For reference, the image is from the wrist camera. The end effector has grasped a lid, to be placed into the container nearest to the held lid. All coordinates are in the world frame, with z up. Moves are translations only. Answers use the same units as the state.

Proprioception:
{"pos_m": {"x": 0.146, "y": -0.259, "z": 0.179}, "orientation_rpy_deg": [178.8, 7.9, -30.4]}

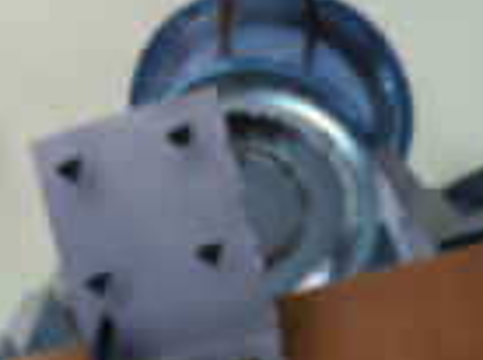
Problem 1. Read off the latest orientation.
[178.8, 7.9, -30.4]
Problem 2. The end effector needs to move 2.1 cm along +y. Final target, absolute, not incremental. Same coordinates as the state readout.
{"x": 0.146, "y": -0.238, "z": 0.179}
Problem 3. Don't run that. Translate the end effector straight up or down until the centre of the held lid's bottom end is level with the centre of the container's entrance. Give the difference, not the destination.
{"x": 0.000, "y": 0.000, "z": -0.008}
